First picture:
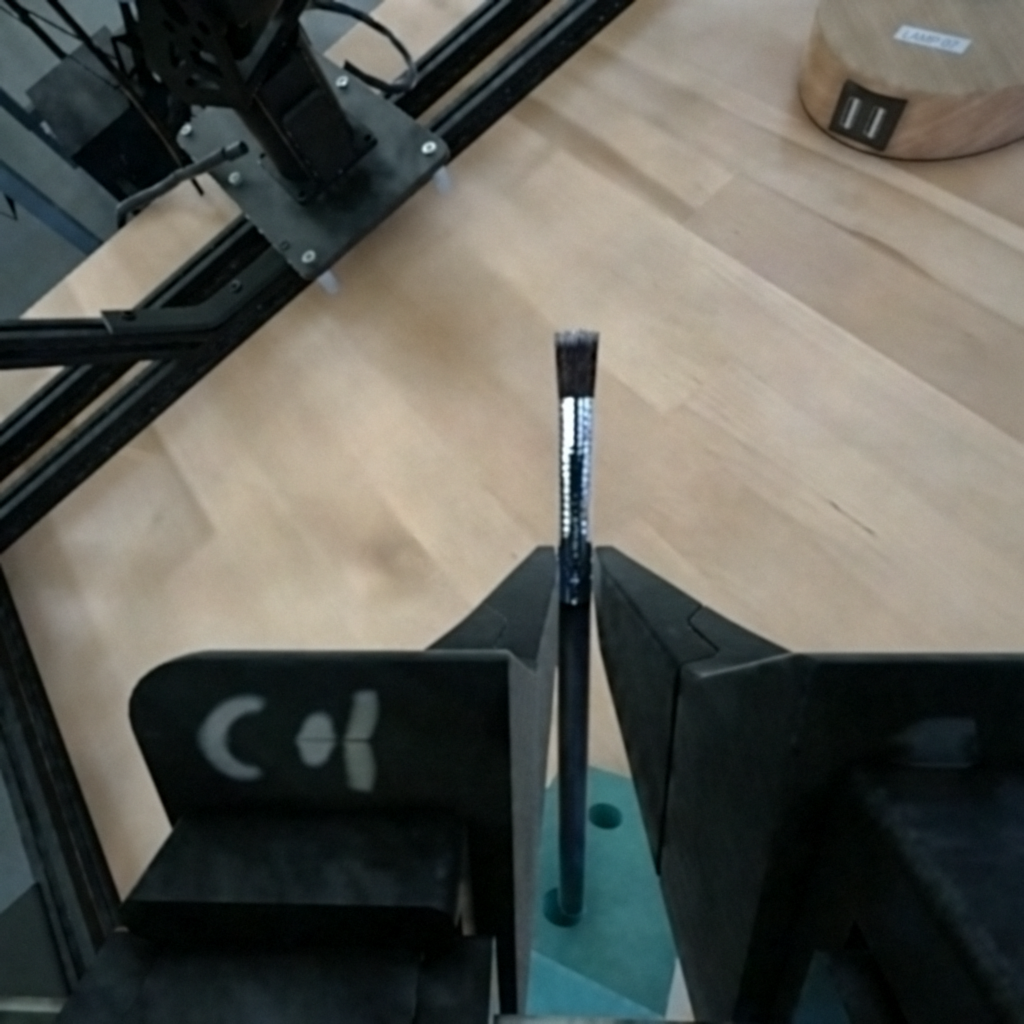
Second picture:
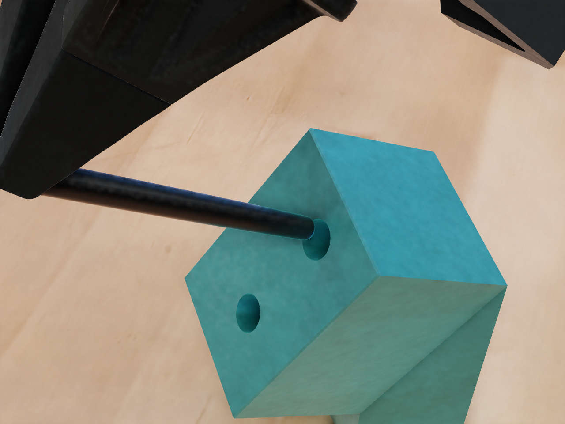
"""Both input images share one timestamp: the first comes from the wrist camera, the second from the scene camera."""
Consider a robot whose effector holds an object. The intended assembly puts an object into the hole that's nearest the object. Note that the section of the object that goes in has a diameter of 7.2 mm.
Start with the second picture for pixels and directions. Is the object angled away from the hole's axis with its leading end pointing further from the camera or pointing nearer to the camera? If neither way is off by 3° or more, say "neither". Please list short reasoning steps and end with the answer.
If it were straight, the object would be seen about 49° from end-on
It's seen about 47° from end-on
Its tail end leans 49 - 47 = 2° nearer to the camera, so its leading end points further from the camera
Answer: neither
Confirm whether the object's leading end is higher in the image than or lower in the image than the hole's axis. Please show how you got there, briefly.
Leading end at (309, 229), hole at (316, 239)
Gap along the axis ≈ 2.0 mm
Pushed straight in, it lands at (314, 229)
Its miss has a component of 9.8 px toward the top of the picture
Scale that way ≈ 3.72 px/mm
Offset = 9.8 / 3.72 = 2.6 mm
Answer: higher
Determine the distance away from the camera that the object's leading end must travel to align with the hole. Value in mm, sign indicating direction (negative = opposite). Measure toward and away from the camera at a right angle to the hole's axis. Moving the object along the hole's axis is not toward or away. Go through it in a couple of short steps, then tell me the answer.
The second picture: leading end at (309, 229), hole at (316, 239)
The first picture: leading end at (571, 907), hole at (563, 906)
Let g be the gap along the axis, d the offset away from the second picture's camera, and s the offset downward in the second picture
s ≈ -2.6 mm
In the second picture it looks 2.1 mm out along the axis: 0.75 g + 0.66 d = 2.1
In the first picture it looks 2.1 mm across the axis (right is positive): 0.89 d - 0.46 s = 2.1
Solving: g = 1.9 mm, d = 1.0 mm
Answer: -1.0
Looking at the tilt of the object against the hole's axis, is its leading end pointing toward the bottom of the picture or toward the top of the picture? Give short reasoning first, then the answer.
Leading end at (309, 229)
50 mm back along its center line: (156, 200)
If it were straight, that would be at (150, 211)
The difference has a component of 11.5 px toward the top of the picture
At about 4.22 px/mm, that's 11.5 / 4.22 = 2.7 mm
Its tail end leans asin(2.7 / 50) = 3° that way, so its leading end points toward the bottom of the picture
Answer: down
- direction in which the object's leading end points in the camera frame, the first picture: [0.02, 0.98, 0.22]
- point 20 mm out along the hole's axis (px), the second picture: (257, 233)
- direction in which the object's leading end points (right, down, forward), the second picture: [0.74, 0.15, 0.65]
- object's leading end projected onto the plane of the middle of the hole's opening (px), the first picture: (571, 913)
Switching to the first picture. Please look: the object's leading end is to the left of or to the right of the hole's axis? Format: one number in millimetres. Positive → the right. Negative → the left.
+2.1
